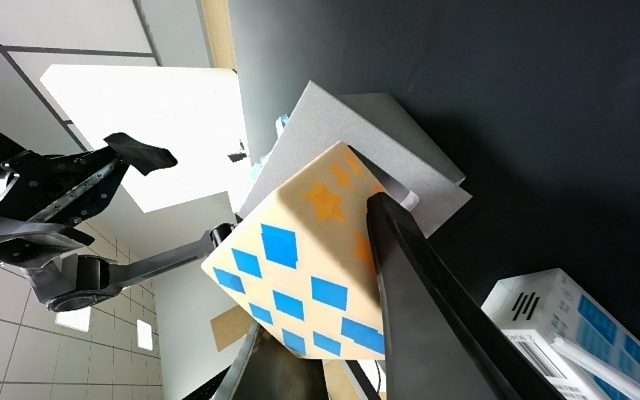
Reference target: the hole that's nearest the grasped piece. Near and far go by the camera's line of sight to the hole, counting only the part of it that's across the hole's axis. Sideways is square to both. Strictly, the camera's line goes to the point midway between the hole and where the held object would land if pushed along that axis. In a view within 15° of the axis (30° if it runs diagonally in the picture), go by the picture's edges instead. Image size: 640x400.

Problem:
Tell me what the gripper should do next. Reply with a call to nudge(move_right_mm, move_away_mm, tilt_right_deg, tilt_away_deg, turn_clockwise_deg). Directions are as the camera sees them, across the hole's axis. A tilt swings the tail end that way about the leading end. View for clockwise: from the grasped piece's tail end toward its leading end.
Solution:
nudge(4.5, 1.2, 1, -16, -13)
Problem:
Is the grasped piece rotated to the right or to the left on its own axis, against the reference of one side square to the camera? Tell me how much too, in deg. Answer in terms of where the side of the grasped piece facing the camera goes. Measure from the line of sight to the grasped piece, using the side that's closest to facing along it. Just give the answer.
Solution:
right, 23°
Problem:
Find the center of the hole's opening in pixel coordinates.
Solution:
(351, 205)
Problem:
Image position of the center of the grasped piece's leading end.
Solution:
(340, 211)
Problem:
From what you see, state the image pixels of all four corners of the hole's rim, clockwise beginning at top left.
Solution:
(342, 139), (422, 198), (359, 263), (292, 211)
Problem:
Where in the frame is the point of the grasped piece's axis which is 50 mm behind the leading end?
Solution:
(299, 287)
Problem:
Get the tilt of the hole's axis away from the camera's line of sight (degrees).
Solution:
16°
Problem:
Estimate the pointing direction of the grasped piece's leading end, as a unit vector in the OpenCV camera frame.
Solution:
[0.37, -0.46, 0.81]
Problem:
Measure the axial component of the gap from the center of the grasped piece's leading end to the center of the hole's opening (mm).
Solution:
23.7 mm
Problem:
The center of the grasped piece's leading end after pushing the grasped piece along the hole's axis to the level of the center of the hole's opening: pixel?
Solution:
(345, 201)
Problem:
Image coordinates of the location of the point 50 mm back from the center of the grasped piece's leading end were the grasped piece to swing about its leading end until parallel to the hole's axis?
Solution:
(315, 260)
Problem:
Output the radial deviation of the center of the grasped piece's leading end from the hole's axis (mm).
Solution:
4.7 mm
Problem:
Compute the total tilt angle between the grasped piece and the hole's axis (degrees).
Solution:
16°
